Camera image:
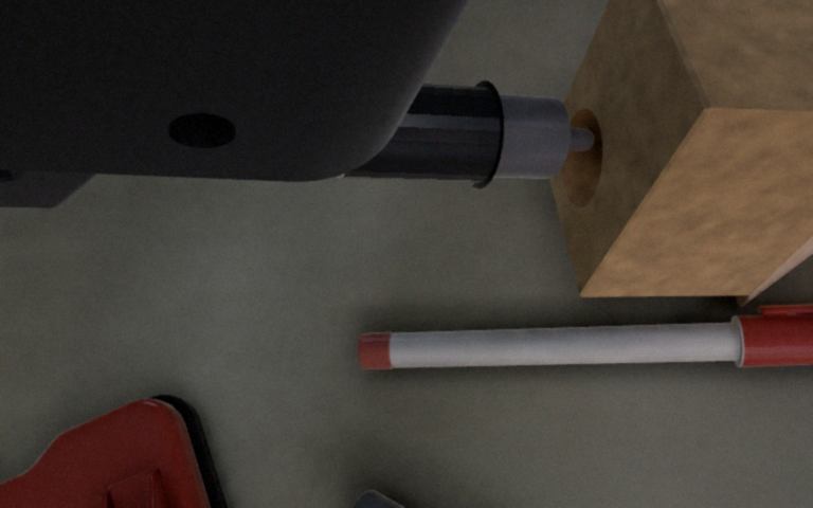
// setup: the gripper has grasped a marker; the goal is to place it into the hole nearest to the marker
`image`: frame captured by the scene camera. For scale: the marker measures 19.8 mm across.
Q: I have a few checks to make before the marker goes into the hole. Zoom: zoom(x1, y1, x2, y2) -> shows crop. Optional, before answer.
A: zoom(340, 0, 720, 380)
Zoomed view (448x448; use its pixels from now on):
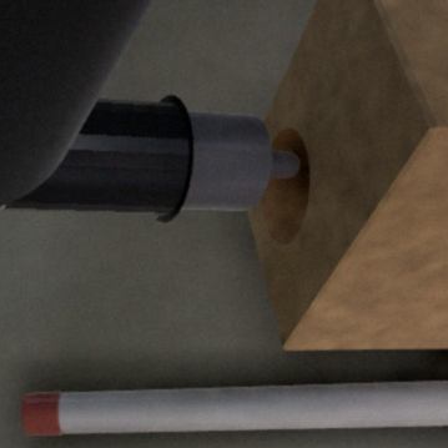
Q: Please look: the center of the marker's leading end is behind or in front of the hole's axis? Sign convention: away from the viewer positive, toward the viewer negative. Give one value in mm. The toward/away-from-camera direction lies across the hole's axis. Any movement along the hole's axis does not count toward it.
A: -11
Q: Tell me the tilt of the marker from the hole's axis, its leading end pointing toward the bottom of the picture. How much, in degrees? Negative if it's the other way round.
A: +1
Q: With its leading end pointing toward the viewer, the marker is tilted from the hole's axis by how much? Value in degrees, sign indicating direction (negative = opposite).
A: -8
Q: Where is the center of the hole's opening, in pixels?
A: [284, 187]
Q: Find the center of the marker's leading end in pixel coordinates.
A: [297, 165]
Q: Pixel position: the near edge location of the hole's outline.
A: [309, 188]
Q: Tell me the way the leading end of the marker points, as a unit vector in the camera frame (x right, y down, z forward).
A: [0.95, -0.01, 0.31]
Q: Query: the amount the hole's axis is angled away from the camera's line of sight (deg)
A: 67
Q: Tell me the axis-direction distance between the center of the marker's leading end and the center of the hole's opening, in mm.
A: 3
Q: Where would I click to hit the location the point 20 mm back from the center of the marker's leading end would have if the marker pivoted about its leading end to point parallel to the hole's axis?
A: [182, 161]
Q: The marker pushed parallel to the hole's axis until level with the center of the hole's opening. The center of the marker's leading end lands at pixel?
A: [311, 165]
